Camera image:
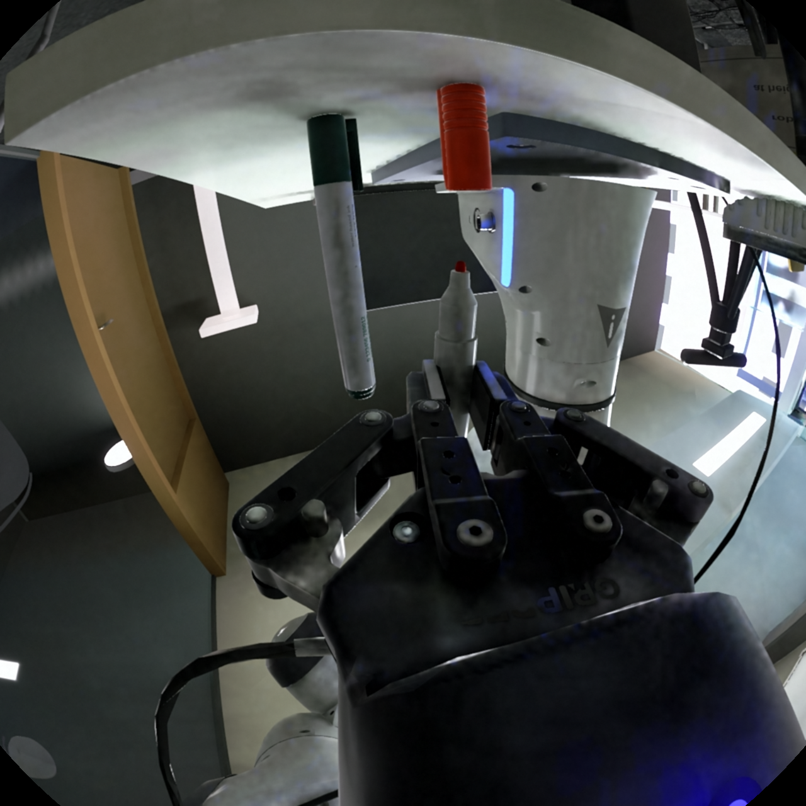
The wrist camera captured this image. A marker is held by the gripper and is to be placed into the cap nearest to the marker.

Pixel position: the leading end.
(460, 261)

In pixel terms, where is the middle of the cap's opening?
(469, 189)

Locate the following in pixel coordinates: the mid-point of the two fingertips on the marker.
(451, 381)

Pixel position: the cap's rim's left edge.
(450, 190)

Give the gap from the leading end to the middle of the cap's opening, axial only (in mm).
27.2 mm

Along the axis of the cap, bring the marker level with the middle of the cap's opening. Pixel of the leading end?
(456, 189)

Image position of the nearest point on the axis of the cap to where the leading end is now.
(473, 257)

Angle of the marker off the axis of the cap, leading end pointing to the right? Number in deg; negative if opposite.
5.9

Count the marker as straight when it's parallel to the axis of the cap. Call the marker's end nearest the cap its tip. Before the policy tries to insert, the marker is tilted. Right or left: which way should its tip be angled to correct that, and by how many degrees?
Left, 5.9 degrees

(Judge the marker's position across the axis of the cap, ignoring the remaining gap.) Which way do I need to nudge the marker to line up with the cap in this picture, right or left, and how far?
Right, 5.0 mm

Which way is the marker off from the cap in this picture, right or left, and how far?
Left, 5.0 mm

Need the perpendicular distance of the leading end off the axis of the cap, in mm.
10.5 mm
